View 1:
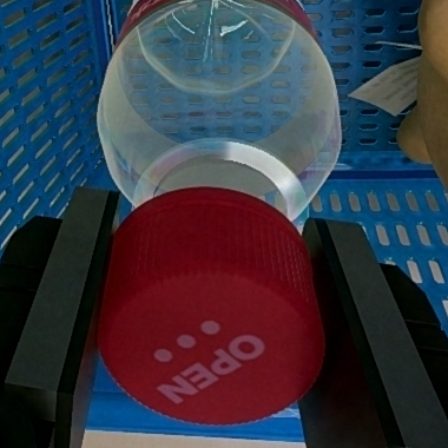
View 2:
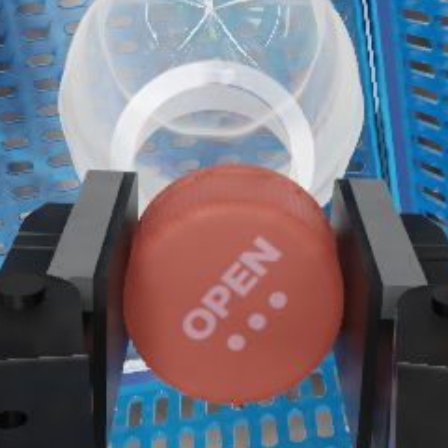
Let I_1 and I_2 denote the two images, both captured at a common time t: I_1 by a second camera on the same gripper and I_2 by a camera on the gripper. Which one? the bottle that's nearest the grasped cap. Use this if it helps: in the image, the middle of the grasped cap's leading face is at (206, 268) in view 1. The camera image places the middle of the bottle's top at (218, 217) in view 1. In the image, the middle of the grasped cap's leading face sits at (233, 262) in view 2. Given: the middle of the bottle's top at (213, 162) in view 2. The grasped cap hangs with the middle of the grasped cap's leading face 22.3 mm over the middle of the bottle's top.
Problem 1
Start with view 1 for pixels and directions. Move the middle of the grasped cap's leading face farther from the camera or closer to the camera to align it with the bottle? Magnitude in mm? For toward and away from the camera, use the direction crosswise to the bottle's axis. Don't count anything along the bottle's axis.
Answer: 8 mm farther

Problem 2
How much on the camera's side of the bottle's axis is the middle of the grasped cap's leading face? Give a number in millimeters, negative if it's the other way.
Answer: +8

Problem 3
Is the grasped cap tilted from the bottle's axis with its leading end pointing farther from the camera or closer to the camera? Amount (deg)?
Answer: 1° closer
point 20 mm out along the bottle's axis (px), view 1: (220, 298)
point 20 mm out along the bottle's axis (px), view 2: (213, 205)
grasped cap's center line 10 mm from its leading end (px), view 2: (233, 291)
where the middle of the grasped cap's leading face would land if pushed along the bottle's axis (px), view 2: (230, 208)
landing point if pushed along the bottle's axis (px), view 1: (207, 181)
